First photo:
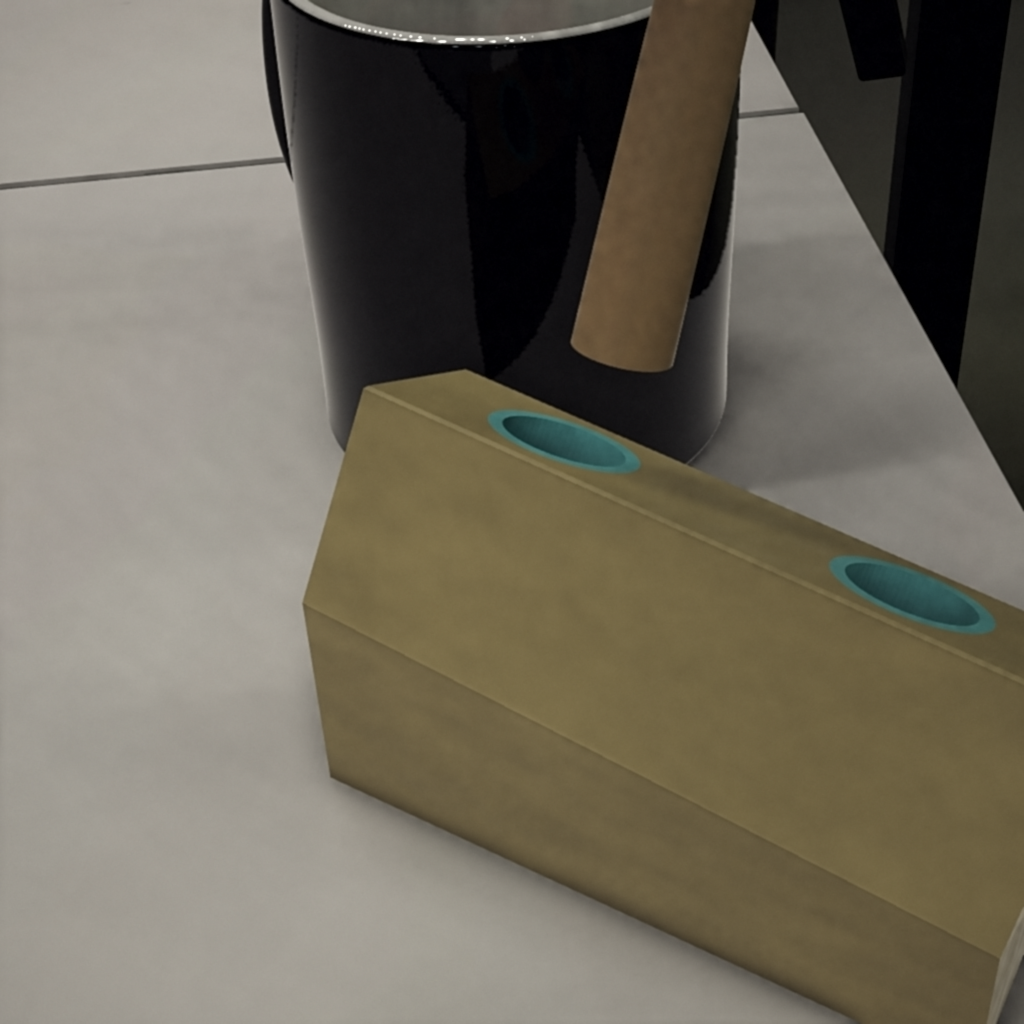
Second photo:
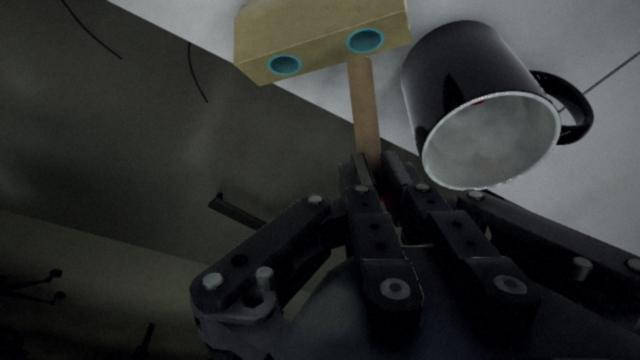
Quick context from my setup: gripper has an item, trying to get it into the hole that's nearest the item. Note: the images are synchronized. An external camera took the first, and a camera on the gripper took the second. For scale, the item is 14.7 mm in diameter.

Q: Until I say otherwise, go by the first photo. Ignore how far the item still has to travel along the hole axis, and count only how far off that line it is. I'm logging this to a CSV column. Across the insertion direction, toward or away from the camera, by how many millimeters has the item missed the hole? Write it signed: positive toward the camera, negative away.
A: 2.5

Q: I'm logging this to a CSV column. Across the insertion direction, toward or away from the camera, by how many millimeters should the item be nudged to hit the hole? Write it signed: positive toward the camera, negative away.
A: -2.5

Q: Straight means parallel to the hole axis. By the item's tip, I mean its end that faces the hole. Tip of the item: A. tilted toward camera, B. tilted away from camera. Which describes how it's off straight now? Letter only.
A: B

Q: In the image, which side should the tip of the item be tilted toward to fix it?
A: Left

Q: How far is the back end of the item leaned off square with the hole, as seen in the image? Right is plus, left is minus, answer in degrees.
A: -4.9°

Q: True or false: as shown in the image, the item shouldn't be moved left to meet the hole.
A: False

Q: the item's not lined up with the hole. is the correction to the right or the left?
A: to the left

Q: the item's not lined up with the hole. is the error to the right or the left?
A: to the right
